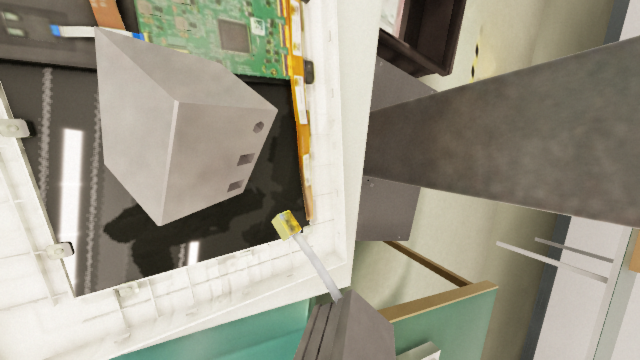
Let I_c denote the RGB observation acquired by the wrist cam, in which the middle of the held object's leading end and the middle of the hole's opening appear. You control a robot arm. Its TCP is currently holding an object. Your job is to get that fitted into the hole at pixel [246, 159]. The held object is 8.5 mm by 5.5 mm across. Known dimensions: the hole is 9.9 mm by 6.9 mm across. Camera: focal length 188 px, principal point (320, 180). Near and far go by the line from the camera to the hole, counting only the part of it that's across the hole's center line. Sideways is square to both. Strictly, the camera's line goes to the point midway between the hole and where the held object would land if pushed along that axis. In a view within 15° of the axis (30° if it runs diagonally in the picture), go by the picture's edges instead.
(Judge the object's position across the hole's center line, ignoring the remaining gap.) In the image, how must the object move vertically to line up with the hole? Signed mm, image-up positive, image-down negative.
+8.5 mm

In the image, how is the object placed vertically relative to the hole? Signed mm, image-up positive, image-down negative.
-8.5 mm

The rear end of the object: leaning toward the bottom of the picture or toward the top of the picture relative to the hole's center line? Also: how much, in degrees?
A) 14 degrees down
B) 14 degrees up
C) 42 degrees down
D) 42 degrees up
A

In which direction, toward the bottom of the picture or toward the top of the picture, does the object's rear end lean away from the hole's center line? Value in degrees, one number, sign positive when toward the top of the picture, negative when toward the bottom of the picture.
-14

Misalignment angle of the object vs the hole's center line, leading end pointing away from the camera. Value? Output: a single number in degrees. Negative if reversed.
+1

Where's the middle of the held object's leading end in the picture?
(280, 215)

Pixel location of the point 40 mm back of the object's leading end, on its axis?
(329, 293)

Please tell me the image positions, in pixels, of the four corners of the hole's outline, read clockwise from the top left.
(240, 155), (255, 152), (251, 162), (236, 166)

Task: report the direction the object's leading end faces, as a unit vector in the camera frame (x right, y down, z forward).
[-0.57, -0.78, 0.25]

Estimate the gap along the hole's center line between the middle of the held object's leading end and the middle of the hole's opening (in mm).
32.4 mm

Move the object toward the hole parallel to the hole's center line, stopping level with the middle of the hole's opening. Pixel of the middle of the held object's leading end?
(235, 172)
